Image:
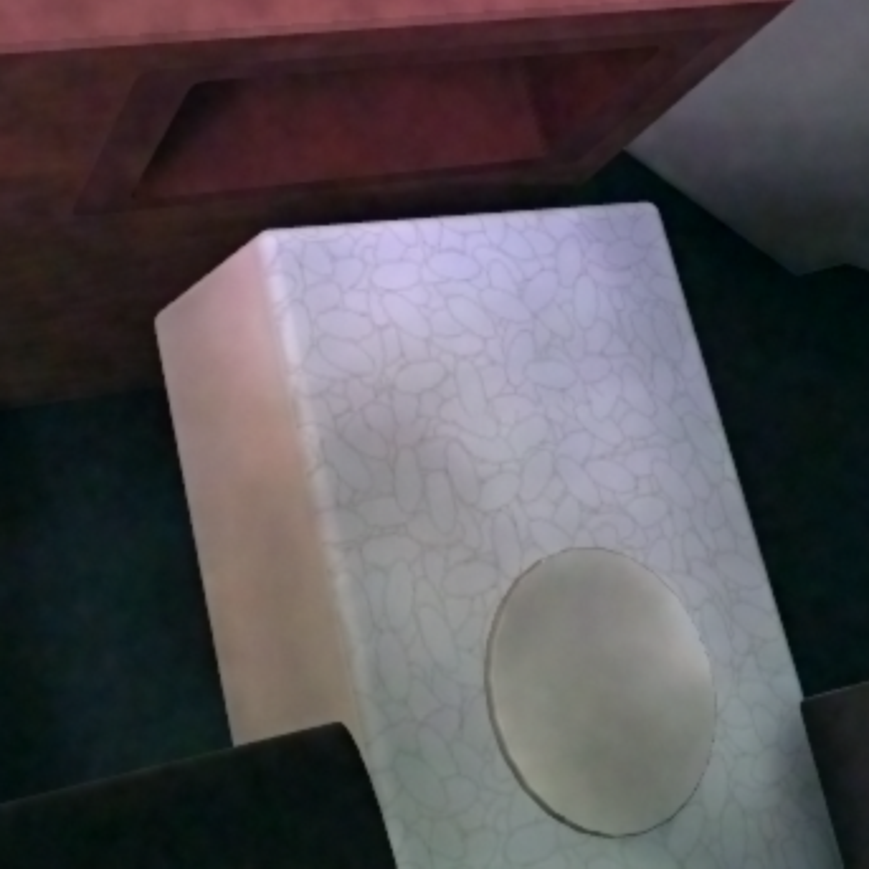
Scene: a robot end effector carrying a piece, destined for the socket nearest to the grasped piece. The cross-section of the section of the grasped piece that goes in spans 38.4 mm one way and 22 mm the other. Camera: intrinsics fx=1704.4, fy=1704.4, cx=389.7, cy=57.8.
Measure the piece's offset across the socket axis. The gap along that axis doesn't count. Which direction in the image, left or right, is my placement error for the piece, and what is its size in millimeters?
Left, 1.4 mm
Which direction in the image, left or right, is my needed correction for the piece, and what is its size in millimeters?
Right, 1.4 mm
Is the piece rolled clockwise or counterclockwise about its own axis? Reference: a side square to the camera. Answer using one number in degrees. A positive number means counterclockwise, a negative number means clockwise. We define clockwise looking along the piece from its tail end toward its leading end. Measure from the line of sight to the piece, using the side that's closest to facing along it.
-33
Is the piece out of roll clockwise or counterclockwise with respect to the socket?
clockwise
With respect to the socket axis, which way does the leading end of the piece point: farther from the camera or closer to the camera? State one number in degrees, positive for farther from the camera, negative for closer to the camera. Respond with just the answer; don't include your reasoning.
-2
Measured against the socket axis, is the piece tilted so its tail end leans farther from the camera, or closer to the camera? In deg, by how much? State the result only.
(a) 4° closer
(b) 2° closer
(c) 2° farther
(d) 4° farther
c
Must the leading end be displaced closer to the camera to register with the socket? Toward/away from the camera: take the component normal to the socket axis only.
yes
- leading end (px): (407, 255)
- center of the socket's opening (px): (392, 124)
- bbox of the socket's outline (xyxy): [127, 45, 665, 200]
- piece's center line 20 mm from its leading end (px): (465, 493)
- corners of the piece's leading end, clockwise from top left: (147, 314), (259, 226), (660, 197), (520, 277)
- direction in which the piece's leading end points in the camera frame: [-0.23, -0.91, 0.34]
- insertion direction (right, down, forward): [-0.23, -0.90, 0.37]
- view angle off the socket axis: 70°
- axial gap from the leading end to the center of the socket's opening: 11.0 mm
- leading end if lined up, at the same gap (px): (422, 245)
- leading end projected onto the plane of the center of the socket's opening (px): (378, 135)
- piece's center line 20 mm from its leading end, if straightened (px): (465, 492)
